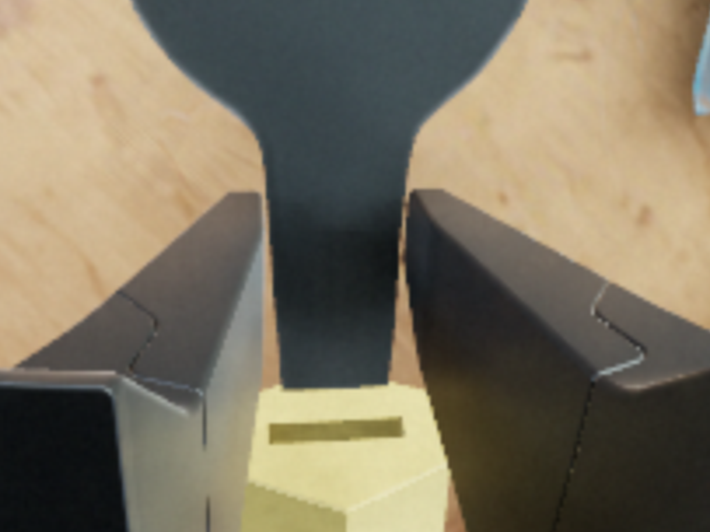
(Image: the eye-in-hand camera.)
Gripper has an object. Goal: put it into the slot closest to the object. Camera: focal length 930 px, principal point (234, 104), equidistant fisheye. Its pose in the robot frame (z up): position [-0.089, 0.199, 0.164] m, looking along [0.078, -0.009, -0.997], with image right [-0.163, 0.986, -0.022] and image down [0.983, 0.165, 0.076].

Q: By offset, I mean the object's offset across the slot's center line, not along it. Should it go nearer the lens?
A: No

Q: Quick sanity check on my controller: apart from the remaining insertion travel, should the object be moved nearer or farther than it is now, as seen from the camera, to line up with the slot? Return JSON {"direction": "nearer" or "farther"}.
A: {"direction": "farther"}

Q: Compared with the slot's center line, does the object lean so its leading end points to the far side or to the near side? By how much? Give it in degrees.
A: 3.1 degrees to the far side

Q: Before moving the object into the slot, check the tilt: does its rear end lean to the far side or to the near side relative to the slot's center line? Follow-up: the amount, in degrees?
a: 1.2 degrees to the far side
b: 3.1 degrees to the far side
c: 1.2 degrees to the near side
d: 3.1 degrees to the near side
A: d

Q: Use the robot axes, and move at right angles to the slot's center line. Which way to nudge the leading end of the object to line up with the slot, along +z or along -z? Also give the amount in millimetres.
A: 4.5 mm -z

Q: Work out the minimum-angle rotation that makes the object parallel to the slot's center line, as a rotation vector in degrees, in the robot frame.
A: [1, -3, 0]

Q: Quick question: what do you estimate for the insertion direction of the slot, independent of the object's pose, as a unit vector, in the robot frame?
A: [0.95, 0.20, -0.22]

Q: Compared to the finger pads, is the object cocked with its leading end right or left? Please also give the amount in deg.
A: 2.4 degrees right

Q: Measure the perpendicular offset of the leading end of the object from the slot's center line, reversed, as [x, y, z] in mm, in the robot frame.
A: [-1.1, 0.5, -4.5]
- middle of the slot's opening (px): (336, 430)
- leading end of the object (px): (334, 386)
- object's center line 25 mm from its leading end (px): (335, 221)
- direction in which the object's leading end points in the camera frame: [0.05, 0.94, 0.35]

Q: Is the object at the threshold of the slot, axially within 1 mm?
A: no
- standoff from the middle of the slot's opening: 11.0 mm
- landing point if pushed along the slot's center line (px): (334, 450)
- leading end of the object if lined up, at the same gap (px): (337, 367)
